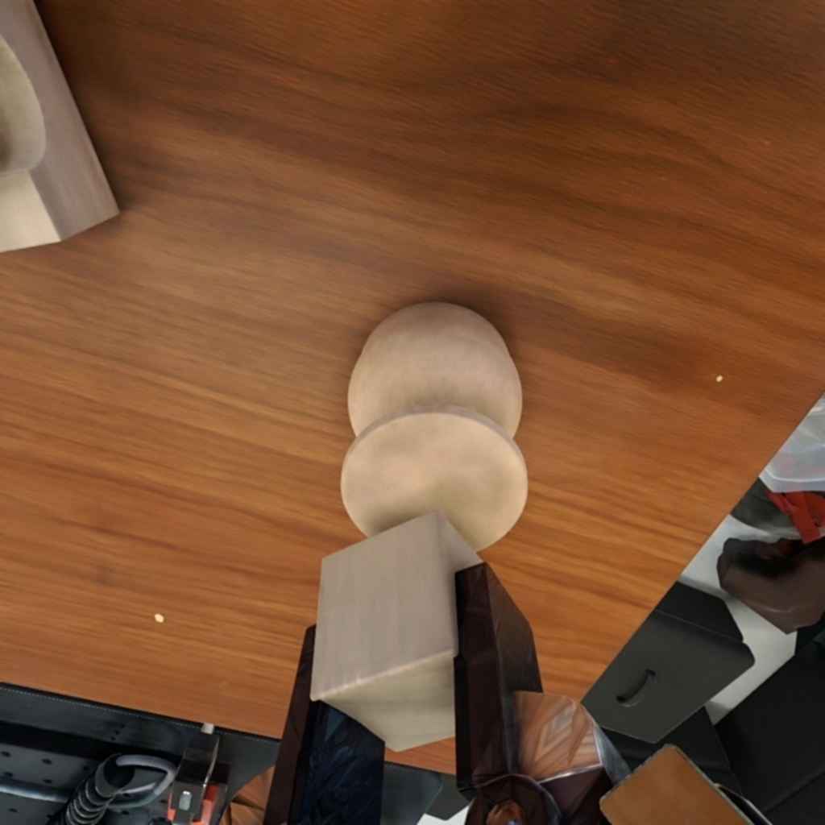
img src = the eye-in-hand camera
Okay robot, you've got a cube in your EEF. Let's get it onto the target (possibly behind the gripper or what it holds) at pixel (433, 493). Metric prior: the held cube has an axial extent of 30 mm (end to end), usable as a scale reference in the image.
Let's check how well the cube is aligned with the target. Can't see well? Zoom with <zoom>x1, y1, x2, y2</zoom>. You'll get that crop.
<zoom>220, 360, 650, 790</zoom>
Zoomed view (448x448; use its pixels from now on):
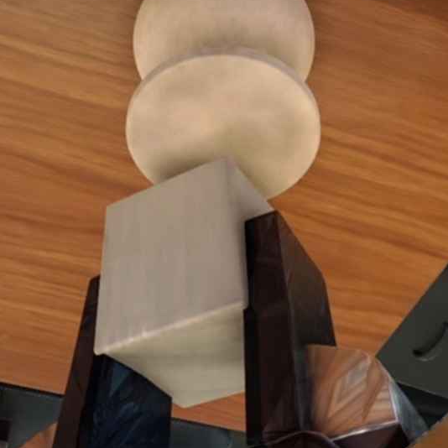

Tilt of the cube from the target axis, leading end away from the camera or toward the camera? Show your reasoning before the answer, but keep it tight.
If it were straight, the cube would be seen about 46° from end-on
It's seen about 54° from end-on
Its tail end leans 54 - 46 = 8° away from the camera, so its leading end points toward the camera
=> Toward

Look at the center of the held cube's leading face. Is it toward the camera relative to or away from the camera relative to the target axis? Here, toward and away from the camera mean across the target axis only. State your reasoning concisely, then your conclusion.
Leading end at (200, 216), target at (222, 138)
Gap along the axis ≈ 8.9 mm
Pushed straight on, it lands at (202, 186)
Its miss has a component of 48.4 px away from the camera
Scale that way ≈ 3.55 px/mm
Offset = 48.4 / 3.55 = 13.6 mm
=> Away

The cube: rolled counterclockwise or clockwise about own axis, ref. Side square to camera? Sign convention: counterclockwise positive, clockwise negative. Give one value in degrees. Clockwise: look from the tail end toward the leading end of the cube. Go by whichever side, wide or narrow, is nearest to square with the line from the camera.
29

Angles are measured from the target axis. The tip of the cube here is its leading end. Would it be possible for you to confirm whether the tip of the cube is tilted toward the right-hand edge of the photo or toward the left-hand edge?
It is tilted toward the left-hand edge.

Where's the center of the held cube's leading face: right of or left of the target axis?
Left

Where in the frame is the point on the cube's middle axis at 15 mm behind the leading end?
(203, 283)

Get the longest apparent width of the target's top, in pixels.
196

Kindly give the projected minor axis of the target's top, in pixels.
153

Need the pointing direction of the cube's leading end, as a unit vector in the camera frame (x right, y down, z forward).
[-0.04, -0.63, 0.78]

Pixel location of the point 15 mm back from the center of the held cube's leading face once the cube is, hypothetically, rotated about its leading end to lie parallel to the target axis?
(197, 276)

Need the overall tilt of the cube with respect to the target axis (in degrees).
9
